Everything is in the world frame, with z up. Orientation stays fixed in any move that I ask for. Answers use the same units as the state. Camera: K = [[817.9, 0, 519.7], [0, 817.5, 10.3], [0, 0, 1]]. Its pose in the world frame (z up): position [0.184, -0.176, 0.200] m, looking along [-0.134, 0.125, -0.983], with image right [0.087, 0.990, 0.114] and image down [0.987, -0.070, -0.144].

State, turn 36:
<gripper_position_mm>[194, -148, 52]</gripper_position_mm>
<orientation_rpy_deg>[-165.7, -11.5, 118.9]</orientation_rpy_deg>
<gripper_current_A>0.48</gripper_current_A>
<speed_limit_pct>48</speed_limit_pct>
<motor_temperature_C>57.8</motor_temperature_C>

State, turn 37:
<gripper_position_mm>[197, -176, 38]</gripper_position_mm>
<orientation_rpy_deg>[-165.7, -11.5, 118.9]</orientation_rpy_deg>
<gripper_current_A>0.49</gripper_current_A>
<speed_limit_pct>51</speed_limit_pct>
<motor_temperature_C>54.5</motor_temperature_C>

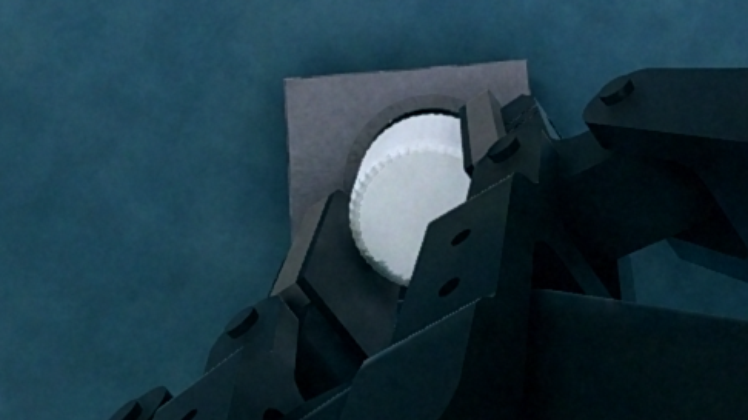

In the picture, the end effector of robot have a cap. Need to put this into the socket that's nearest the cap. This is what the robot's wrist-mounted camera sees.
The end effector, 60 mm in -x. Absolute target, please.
[137, -176, 38]
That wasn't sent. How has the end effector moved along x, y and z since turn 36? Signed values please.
[3, -28, -14]
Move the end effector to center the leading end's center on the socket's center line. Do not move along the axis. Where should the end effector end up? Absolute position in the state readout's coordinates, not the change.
[197, -176, 38]
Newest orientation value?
[-165.7, -11.5, 118.9]
